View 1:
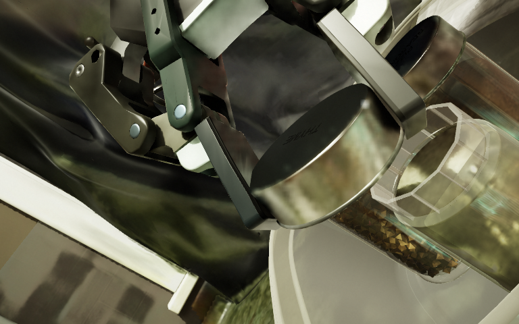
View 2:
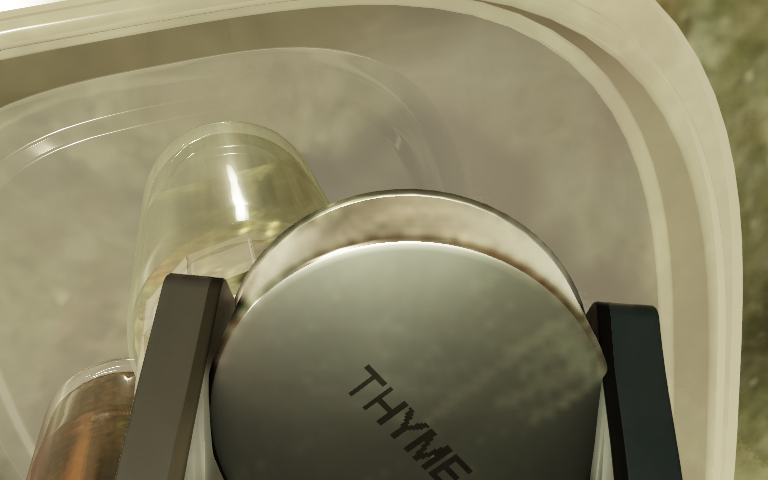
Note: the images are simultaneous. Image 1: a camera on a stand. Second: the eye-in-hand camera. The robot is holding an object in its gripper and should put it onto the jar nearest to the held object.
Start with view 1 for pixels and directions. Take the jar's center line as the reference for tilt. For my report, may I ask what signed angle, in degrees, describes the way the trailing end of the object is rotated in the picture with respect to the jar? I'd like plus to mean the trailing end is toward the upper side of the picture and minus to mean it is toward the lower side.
+15°
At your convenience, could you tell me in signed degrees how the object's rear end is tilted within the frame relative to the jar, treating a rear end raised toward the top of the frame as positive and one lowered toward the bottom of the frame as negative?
+15°
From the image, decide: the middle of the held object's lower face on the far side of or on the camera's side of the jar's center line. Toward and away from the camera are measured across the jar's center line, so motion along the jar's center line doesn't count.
camera's side
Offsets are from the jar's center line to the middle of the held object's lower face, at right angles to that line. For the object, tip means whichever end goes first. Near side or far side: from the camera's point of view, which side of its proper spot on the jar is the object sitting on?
Near side
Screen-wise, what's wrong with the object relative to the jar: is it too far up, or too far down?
It's too far down on the screen.
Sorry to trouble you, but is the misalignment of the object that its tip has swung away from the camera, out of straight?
Yes
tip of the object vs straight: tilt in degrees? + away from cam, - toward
+3°
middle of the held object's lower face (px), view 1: [333, 170]
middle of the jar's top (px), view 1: [409, 152]
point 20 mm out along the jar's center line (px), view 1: [359, 118]
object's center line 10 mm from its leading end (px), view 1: [311, 145]
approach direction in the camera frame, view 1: [0.84, 0.52, 0.14]
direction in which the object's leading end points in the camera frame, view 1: [0.68, 0.70, 0.22]
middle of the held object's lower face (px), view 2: [406, 360]
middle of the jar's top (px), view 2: [266, 375]
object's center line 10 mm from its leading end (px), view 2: [407, 405]
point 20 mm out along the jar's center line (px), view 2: [282, 457]
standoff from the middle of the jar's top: 20.7 mm
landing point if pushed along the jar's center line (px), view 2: [369, 290]
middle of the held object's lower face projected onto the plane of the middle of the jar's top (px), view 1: [389, 206]
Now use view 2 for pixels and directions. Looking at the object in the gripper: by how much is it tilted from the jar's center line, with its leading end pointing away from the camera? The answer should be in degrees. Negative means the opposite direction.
5
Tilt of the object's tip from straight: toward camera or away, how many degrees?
Away, 5°
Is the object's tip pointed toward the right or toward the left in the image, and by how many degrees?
Toward the right, 14°
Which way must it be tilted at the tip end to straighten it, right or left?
left
